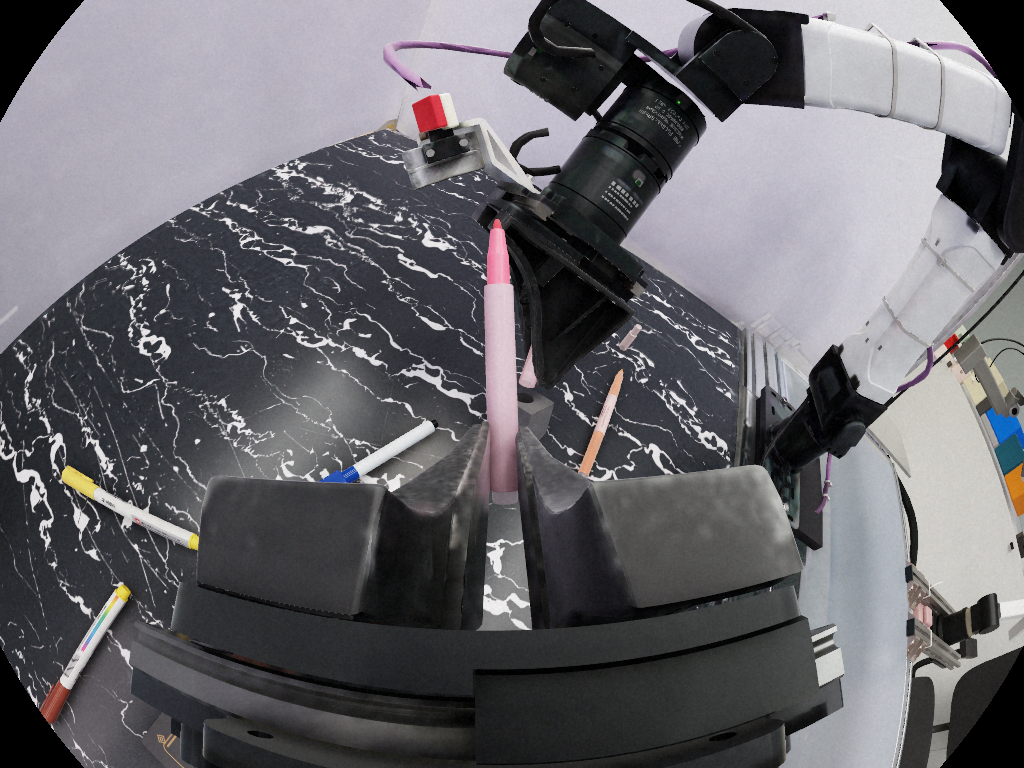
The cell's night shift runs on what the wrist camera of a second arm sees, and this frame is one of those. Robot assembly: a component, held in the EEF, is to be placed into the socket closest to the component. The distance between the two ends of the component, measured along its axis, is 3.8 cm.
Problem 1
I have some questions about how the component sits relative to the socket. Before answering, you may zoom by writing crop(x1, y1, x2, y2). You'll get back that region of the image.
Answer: crop(470, 330, 570, 430)
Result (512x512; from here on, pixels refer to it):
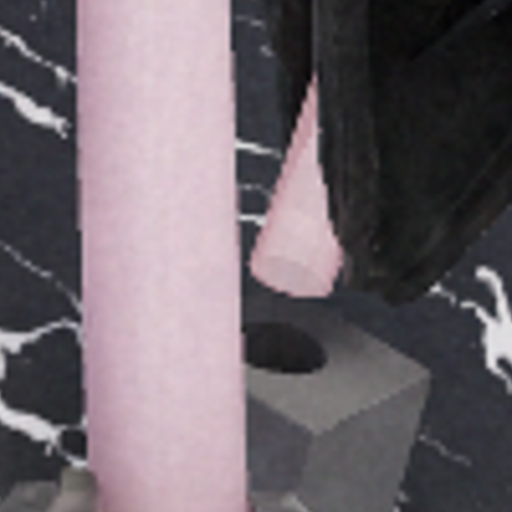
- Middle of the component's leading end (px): [289, 275]
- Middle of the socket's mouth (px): [278, 347]
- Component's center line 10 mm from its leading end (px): [312, 212]
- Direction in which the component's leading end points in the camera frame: [-0.30, 0.85, 0.43]
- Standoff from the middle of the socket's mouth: 8.0 mm
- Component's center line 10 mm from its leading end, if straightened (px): [304, 212]
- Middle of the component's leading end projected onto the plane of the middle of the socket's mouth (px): [277, 324]
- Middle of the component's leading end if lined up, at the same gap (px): [289, 298]
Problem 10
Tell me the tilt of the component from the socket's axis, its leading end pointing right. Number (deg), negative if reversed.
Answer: -6
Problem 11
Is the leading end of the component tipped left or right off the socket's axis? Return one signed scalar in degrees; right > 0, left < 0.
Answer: -6
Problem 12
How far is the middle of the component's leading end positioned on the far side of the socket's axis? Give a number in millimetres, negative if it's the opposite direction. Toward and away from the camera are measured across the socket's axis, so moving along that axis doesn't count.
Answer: 6.2
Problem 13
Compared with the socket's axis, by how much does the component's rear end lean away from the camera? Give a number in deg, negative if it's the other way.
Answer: 3
